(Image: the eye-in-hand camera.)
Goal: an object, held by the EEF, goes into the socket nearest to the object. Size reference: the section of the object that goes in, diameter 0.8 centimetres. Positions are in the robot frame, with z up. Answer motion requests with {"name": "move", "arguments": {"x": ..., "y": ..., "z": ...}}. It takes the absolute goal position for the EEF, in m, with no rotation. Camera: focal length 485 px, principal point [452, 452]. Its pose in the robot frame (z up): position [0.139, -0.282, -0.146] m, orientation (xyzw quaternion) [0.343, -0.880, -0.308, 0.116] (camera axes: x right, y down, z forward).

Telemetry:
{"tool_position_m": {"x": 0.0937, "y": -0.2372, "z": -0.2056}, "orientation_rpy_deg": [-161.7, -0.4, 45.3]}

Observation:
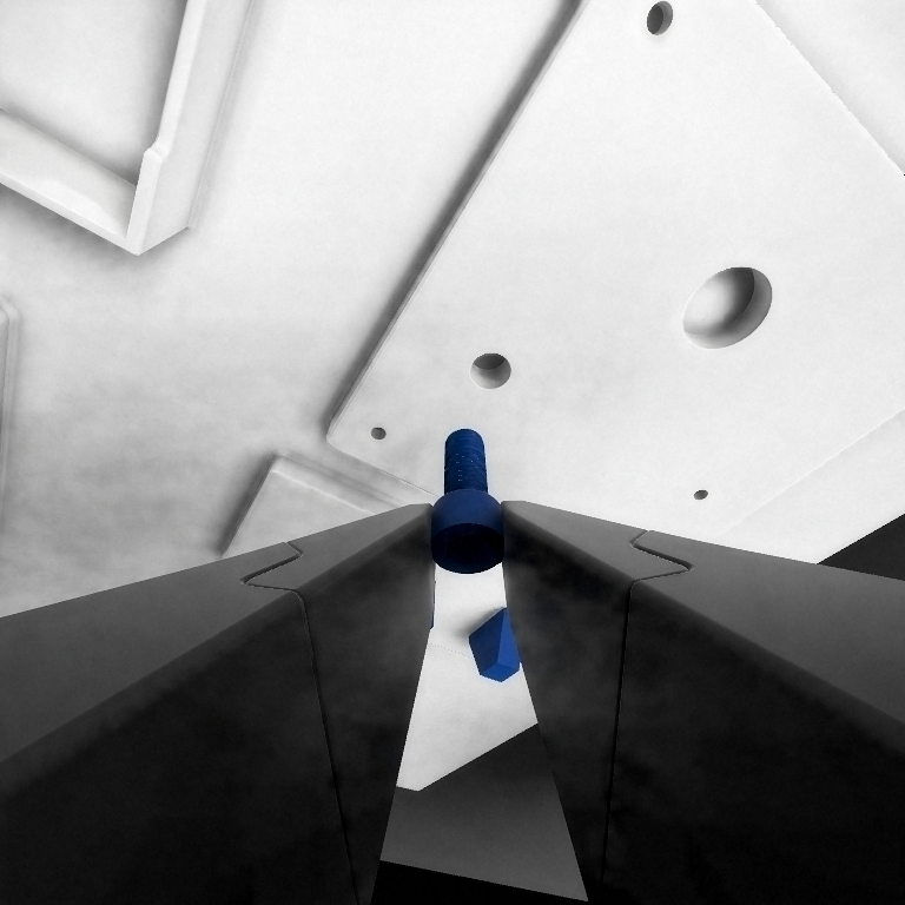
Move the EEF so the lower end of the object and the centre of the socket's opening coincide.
{"name": "move", "arguments": {"x": 0.0944, "y": -0.2467, "z": -0.2226}}
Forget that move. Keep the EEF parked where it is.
{"name": "move", "arguments": {"x": 0.0937, "y": -0.2372, "z": -0.2056}}
